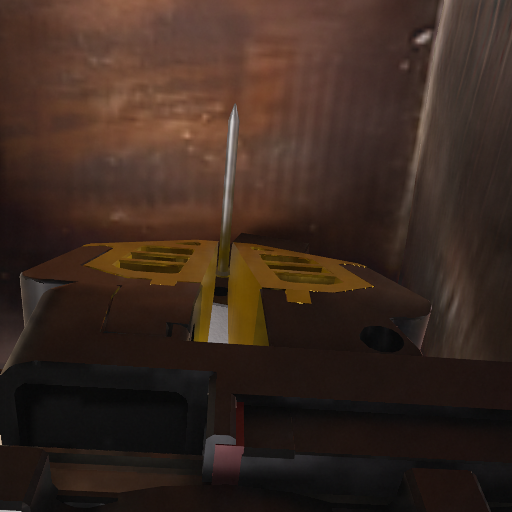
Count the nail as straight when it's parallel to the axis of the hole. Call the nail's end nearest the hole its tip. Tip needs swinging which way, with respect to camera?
Toward the camera.
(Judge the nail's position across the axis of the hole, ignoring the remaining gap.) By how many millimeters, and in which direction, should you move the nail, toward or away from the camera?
5.6 mm away from the camera
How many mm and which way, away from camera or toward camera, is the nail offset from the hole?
5.6 mm toward the camera.
